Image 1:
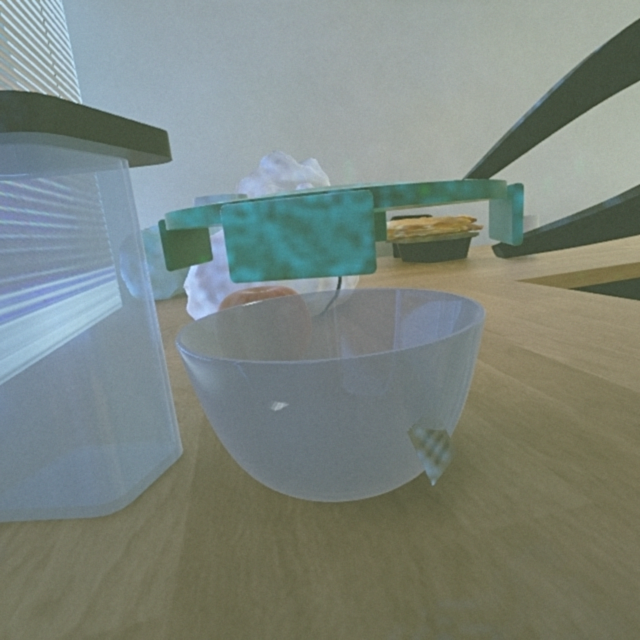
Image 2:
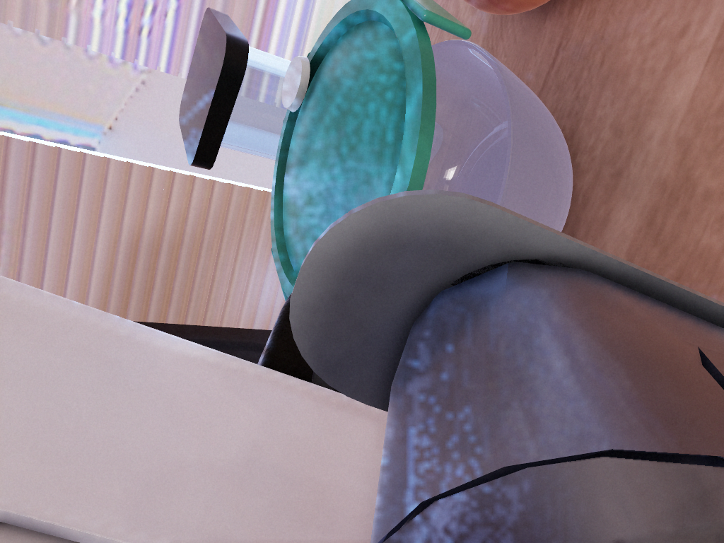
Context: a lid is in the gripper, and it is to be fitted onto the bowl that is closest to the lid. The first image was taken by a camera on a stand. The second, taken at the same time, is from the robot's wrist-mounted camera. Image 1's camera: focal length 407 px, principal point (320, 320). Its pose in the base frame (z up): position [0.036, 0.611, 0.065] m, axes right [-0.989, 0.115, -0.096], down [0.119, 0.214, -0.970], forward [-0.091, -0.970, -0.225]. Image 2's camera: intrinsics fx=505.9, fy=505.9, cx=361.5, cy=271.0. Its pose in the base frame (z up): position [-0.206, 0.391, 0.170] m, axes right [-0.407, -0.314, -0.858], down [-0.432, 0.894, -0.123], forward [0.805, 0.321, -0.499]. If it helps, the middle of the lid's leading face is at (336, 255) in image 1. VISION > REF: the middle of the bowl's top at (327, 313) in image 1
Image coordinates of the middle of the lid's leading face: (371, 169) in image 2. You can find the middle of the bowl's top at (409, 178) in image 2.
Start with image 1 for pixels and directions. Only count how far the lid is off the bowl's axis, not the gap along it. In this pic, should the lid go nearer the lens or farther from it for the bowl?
Nearer
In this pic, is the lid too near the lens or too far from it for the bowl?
Too far
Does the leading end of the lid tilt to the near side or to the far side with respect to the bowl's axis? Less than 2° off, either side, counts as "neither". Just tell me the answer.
neither
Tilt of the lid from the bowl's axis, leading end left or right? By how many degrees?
0°
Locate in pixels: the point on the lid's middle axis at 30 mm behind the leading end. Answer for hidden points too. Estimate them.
(330, 187)
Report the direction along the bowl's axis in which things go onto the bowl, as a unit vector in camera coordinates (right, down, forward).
[0.10, 0.97, 0.23]
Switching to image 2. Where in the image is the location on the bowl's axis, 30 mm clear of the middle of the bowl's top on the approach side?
(359, 165)
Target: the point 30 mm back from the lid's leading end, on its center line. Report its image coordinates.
(314, 155)
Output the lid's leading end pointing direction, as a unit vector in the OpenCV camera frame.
[0.86, 0.11, 0.50]
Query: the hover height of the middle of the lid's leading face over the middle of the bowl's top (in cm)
2.67 cm
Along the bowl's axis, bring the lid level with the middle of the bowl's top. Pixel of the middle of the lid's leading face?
(416, 181)
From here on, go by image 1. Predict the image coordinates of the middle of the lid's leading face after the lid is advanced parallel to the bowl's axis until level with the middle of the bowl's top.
(341, 311)
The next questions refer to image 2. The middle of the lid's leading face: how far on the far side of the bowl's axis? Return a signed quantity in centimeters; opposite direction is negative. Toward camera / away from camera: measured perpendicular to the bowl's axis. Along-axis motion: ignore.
-0.66
